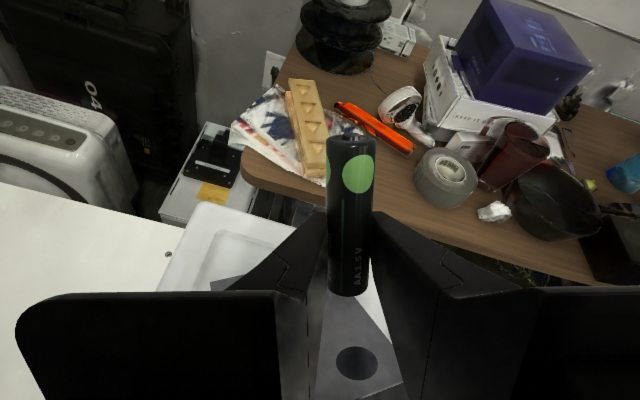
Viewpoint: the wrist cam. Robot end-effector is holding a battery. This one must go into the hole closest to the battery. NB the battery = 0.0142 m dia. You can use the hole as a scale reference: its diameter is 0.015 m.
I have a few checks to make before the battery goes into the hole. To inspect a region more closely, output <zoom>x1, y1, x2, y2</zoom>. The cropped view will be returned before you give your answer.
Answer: <zoom>160, 90, 470, 400</zoom>
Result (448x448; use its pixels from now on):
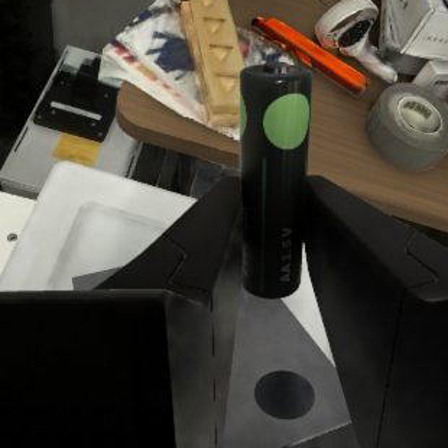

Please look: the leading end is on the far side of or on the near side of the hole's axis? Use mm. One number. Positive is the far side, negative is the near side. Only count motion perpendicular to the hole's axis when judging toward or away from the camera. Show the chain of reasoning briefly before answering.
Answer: Leading end at (269, 281), hole at (284, 393)
Gap along the axis ≈ 30.4 mm
Pushed straight in, it lands at (267, 381)
Its miss has a component of 11.0 px to the far side
Scale that way ≈ 3.17 px/mm
Offset = 11.0 / 3.17 = 3.5 mm
So: +3.5

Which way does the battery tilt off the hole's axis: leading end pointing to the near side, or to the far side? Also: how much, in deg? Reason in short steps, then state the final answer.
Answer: If it were straight, the battery would be seen about 54° from end-on
It's seen about 54° from end-on
Its back end leans 54 - 54 = 0°
So: 0°
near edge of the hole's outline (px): (284, 419)
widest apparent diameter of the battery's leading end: 61 px
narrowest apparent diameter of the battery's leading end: 37 px
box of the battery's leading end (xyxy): [239, 264, 300, 301]
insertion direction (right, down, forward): [0.01, 0.93, 0.37]
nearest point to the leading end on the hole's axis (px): (288, 292)
